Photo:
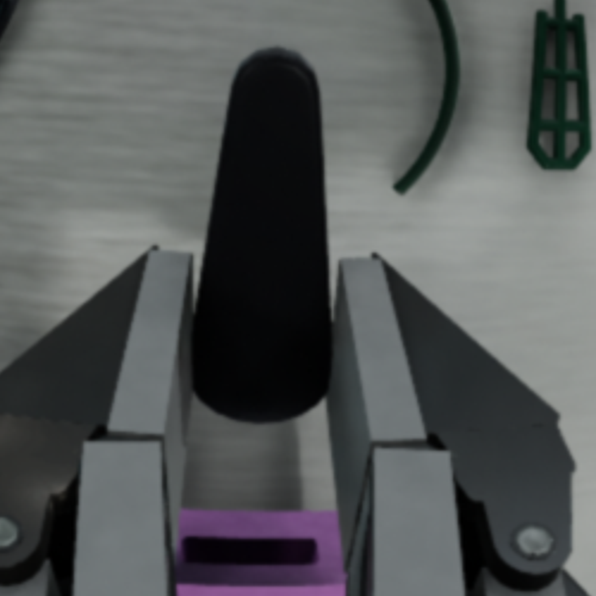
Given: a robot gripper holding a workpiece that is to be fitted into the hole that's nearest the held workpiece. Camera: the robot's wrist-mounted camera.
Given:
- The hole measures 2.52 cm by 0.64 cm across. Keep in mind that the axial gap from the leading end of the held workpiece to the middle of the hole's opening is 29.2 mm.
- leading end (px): (258, 417)
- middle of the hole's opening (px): (249, 551)
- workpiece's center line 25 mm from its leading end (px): (262, 307)
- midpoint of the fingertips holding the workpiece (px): (262, 331)
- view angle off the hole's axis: 34 degrees
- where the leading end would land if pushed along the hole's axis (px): (250, 519)
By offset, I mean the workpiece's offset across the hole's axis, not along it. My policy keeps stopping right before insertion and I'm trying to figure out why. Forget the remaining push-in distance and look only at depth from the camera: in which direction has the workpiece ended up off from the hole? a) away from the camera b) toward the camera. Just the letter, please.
a
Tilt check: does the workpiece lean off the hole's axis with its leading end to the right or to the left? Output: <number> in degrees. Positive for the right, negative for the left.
1
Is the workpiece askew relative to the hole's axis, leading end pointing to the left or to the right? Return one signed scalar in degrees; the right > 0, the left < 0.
1
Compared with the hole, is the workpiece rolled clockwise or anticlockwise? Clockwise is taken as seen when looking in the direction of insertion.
clockwise
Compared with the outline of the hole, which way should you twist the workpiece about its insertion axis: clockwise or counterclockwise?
Twist it counterclockwise.
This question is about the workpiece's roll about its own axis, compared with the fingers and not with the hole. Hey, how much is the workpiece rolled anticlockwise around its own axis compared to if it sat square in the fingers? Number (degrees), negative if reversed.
-1
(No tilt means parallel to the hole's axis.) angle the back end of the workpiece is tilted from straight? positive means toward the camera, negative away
+4°
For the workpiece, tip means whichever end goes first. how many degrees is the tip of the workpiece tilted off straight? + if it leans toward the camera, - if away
-4°
